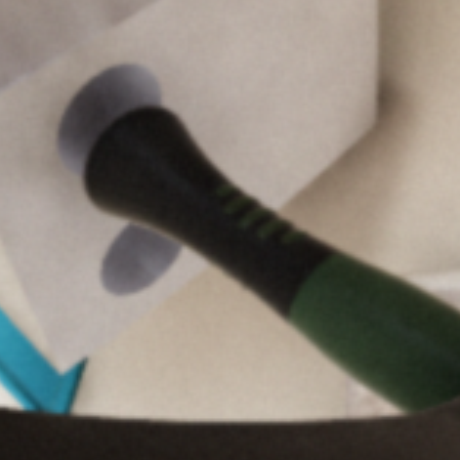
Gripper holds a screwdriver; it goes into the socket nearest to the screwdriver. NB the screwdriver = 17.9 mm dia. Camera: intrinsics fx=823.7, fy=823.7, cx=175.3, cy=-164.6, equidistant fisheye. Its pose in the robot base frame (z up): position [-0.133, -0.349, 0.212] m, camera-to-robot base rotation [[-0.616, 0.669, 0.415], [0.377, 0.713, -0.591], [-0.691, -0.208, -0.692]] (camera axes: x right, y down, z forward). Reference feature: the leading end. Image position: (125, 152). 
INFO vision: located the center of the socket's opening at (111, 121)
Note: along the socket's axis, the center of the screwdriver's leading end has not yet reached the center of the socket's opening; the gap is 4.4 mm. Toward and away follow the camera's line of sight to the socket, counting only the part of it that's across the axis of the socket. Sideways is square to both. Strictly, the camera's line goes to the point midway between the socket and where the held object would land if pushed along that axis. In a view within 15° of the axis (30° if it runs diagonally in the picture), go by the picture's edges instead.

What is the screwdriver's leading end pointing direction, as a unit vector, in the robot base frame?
[0.56, -0.83, 0.01]
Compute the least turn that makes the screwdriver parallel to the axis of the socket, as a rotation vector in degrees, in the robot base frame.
[0, 0, 0]
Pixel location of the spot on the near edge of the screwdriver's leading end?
(93, 129)
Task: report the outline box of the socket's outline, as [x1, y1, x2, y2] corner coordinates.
[57, 63, 161, 177]
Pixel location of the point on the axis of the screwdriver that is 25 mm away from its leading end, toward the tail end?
(248, 241)
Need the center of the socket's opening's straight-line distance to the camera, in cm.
12.4 cm
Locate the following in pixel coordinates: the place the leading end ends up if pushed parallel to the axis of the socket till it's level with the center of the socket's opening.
(106, 138)
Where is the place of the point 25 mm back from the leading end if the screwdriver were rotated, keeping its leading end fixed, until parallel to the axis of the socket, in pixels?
(246, 243)
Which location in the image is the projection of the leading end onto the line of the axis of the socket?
(129, 135)
